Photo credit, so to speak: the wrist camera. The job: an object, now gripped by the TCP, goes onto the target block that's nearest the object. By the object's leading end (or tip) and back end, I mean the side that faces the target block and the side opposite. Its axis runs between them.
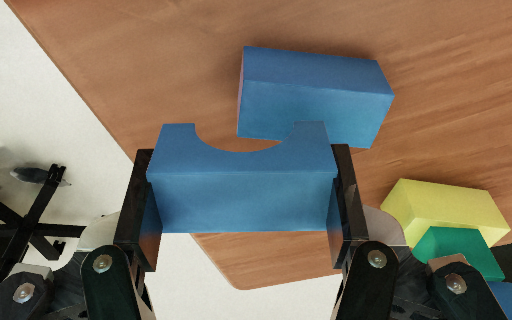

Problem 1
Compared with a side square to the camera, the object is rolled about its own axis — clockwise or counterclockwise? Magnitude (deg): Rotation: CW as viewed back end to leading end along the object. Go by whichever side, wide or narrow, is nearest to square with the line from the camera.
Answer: counterclockwise, 3°
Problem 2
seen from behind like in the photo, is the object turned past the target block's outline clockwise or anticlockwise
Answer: anticlockwise
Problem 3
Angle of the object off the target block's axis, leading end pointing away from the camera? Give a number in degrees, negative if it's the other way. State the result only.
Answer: 5
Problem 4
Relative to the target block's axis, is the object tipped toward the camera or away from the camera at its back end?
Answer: toward
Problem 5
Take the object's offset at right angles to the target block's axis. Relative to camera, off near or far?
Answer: Far
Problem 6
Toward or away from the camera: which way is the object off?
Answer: Away from the camera
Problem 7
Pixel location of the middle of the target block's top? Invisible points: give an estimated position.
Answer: [312, 117]
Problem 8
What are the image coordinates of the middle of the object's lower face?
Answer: [244, 151]
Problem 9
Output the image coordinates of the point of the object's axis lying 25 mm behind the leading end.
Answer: [243, 196]
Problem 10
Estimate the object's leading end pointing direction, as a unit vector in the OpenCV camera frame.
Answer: [-0.01, -0.63, 0.78]
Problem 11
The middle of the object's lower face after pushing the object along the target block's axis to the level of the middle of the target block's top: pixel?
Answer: [244, 132]
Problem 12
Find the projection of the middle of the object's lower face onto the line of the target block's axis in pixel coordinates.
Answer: [316, 136]
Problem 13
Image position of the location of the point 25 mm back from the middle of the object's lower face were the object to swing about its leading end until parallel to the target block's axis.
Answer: [244, 200]
